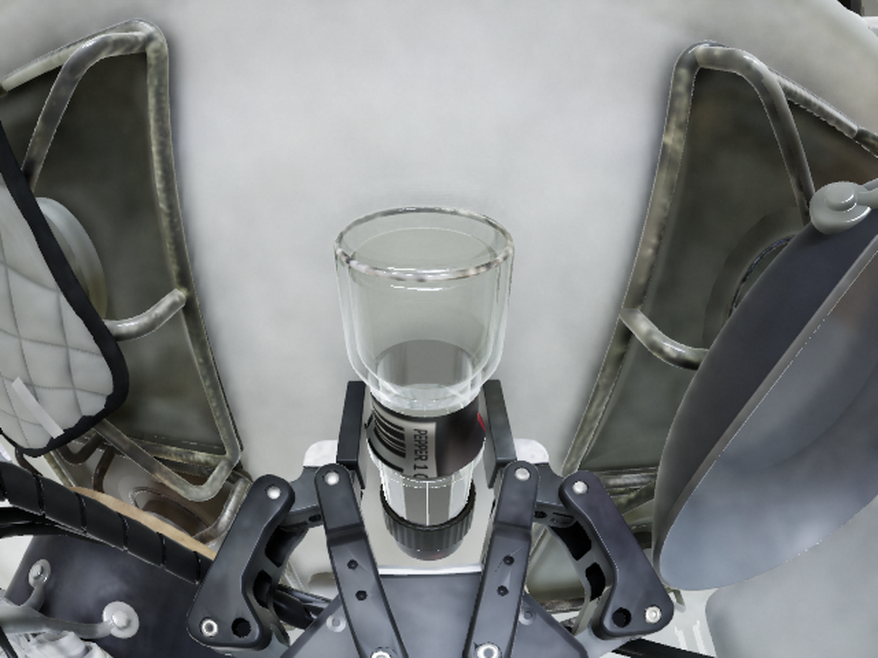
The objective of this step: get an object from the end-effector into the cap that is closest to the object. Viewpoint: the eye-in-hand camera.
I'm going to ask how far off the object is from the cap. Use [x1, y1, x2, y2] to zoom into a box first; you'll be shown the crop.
[210, 158, 710, 658]
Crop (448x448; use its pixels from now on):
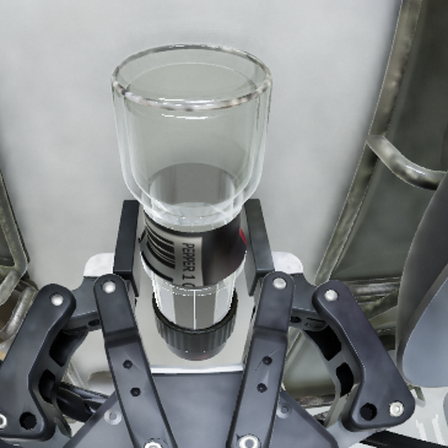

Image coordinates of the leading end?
(194, 297)

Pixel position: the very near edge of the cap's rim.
(195, 330)

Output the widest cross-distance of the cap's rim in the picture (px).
78 px

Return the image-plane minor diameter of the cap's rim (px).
62 px

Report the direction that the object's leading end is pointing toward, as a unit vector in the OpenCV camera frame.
[-0.02, 0.81, 0.58]

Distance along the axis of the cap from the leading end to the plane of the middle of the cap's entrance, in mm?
3.5 mm

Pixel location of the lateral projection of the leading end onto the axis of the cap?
(194, 293)

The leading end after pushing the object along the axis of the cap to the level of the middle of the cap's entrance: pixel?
(194, 301)

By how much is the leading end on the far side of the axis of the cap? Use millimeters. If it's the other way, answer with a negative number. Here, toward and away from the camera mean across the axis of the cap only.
-2.3

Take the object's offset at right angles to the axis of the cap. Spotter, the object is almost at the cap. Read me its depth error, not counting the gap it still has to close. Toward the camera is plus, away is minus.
+2.3 mm

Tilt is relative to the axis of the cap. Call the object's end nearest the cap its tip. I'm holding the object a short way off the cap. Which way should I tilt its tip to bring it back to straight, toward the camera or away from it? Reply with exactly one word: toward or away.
toward

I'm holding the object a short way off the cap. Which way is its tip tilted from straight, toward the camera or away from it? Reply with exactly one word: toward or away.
away
